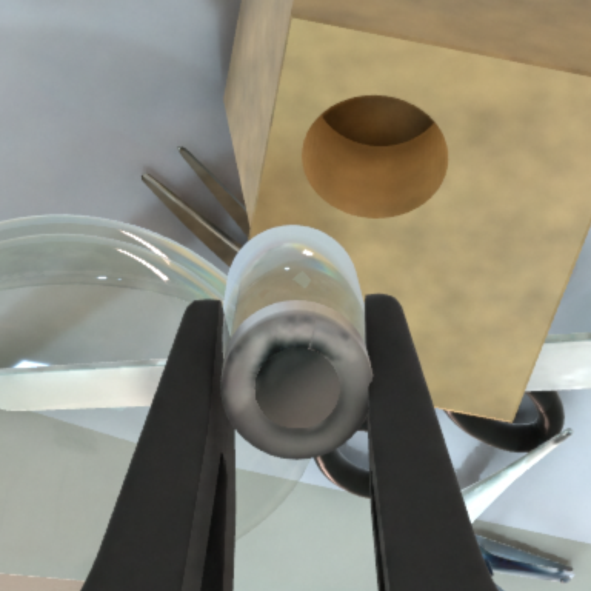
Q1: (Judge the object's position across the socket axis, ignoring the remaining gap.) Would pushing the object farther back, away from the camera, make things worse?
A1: No
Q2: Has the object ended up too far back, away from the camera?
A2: No
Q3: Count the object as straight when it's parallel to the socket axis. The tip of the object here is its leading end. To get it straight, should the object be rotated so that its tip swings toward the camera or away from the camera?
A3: Toward the camera
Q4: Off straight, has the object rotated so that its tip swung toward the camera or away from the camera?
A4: Away from the camera
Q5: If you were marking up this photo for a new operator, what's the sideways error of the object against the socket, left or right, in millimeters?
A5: Left, 9 mm
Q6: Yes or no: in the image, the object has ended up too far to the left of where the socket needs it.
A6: Yes
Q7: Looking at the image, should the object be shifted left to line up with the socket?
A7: No
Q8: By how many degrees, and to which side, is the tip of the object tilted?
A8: 4° to the left
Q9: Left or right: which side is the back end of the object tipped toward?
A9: Right
